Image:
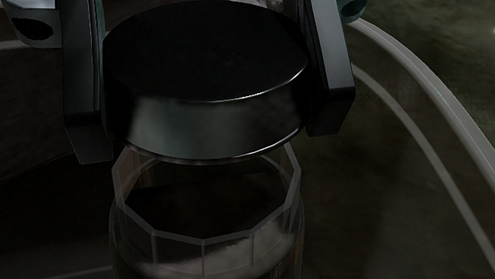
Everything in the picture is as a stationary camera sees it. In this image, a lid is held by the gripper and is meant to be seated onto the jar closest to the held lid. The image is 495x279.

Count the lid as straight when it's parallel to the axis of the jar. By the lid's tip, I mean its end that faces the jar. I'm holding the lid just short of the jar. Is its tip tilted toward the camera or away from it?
Toward the camera.
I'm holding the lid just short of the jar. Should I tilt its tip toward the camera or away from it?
Away from the camera.
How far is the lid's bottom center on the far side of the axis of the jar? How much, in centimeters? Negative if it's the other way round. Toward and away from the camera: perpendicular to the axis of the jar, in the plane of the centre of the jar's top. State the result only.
1.63
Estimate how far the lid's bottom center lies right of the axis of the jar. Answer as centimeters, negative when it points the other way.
0.07
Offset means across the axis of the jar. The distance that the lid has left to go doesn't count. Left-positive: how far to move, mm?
0.7 mm
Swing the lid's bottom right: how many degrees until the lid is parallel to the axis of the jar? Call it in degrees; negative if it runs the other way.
-1
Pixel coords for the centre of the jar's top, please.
[208, 169]
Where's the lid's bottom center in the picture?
[210, 101]
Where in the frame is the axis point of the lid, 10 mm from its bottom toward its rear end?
[208, 61]
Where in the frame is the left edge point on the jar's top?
[111, 173]
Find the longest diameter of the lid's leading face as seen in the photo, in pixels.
211 px
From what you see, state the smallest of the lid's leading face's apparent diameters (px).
116 px
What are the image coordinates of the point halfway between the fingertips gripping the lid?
[220, 140]
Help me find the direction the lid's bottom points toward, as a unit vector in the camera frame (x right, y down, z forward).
[-0.06, 0.85, 0.52]
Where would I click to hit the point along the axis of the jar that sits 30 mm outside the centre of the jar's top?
[206, 50]
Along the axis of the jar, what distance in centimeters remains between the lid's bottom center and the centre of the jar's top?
0.44 cm
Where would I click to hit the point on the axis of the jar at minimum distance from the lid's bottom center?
[207, 154]
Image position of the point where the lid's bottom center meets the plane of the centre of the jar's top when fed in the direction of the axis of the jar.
[210, 116]
